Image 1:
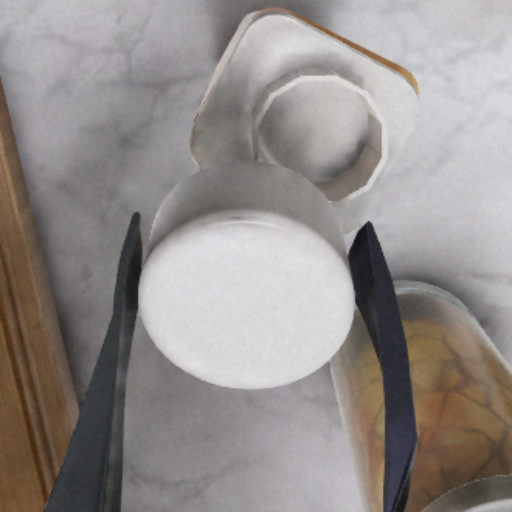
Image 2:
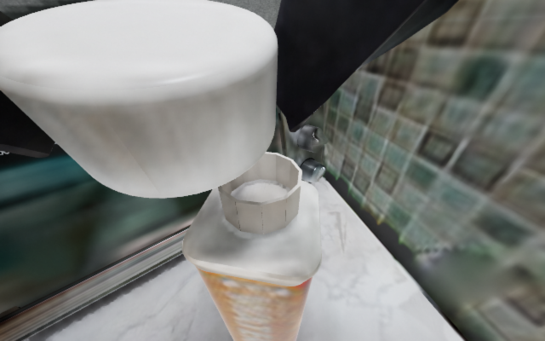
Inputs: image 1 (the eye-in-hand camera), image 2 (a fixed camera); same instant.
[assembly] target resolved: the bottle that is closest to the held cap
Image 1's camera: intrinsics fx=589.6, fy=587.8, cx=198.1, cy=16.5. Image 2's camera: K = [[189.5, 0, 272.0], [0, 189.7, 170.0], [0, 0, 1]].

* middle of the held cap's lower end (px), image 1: [246, 241]
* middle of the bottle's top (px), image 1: [319, 142]
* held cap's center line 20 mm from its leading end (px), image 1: [246, 310]
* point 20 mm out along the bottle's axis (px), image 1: [331, 163]
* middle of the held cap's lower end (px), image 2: [189, 125]
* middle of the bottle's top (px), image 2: [259, 173]
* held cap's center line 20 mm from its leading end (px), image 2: [155, 27]
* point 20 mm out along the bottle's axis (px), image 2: [256, 130]
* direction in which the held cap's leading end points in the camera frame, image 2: [-0.06, 0.62, 0.78]
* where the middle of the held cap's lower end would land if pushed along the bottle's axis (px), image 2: [214, 210]
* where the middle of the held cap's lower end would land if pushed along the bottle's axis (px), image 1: [244, 194]
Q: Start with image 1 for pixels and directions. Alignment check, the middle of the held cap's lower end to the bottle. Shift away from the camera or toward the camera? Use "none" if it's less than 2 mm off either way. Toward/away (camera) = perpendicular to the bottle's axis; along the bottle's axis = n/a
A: toward
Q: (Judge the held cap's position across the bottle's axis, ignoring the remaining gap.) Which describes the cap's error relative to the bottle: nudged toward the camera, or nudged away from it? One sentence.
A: It's nudged away from the camera.
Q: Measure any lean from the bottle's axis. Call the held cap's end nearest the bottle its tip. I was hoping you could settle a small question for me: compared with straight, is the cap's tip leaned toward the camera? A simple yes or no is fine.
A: Yes
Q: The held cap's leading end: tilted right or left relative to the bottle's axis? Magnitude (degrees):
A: right, 4°
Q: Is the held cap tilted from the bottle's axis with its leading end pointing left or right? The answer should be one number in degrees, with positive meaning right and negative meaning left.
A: 4
